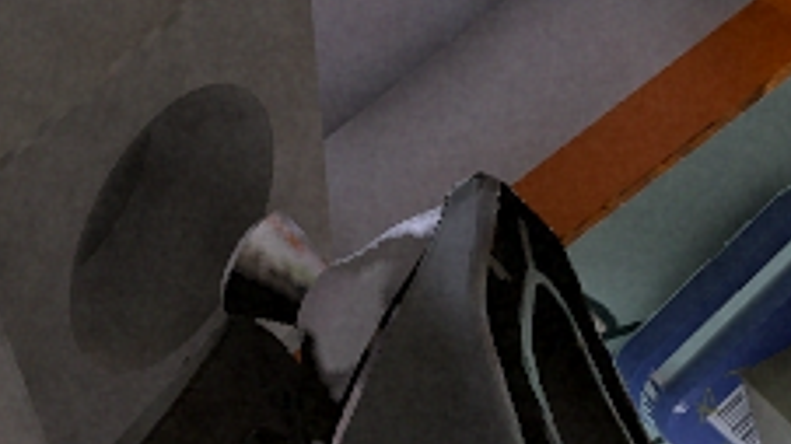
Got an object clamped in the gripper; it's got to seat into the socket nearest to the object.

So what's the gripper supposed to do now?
Swing the object's tail end 2° toward the top of the picture and 7° toward the viewer, pivoting on its leading end. Shift the object 1 mm toward the bottom of the picture and 1 mm toward the viewer. Then push it straight in.
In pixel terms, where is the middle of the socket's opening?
(180, 230)
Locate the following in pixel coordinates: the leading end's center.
(249, 258)
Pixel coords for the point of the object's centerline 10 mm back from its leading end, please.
(324, 300)
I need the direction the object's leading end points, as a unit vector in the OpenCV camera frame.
[-0.85, -0.44, 0.30]
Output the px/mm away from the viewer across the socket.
4.5
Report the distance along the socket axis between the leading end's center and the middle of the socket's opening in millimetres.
9 mm
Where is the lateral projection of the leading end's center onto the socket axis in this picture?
(245, 263)
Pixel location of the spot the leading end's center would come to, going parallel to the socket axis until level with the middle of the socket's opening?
(185, 226)
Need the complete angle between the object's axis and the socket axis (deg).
8°
